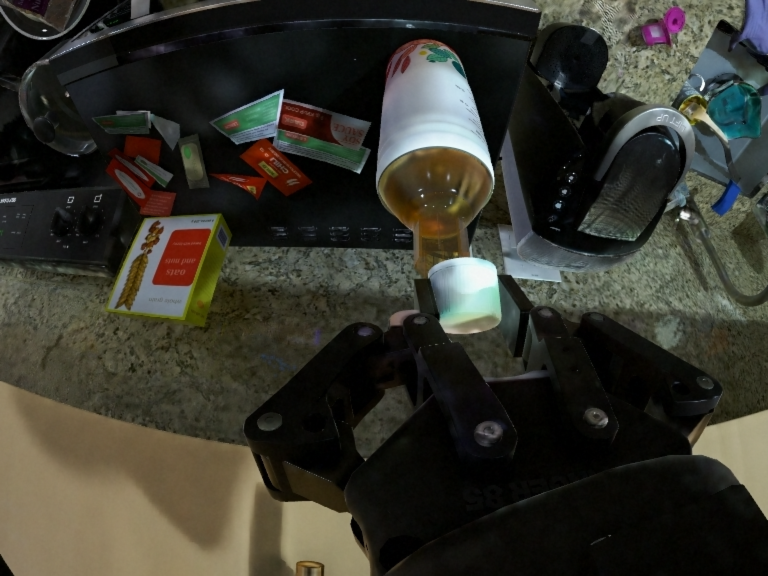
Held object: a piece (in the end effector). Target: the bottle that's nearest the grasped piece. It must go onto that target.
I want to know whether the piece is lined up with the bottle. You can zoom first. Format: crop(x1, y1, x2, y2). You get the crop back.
crop(370, 210, 540, 380)
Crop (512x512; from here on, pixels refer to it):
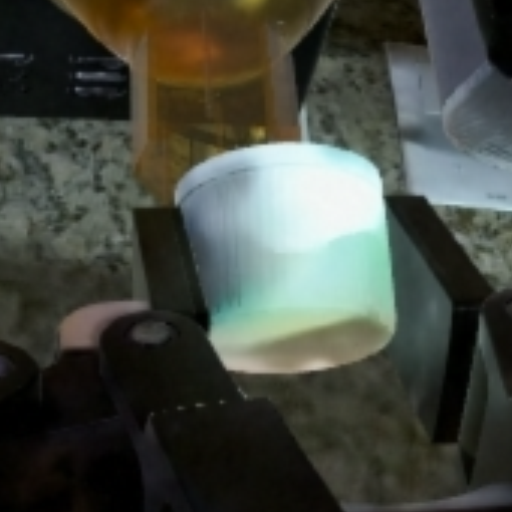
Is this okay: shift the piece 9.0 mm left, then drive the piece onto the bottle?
Not yet. Tilt the piece's tail end 6.3° to the near side, pivoting on its leading end. Then make that move, and slide it straight on.
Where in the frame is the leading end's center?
[277, 190]
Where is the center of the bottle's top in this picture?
[217, 169]
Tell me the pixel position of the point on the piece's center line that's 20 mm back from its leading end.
[285, 314]
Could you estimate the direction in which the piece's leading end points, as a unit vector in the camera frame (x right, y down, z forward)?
[0.03, -0.91, 0.41]
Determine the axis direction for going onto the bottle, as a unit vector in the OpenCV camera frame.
[0.03, -0.86, 0.51]
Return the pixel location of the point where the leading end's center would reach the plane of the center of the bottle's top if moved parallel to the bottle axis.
[275, 164]
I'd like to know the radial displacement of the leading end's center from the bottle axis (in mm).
9.0 mm
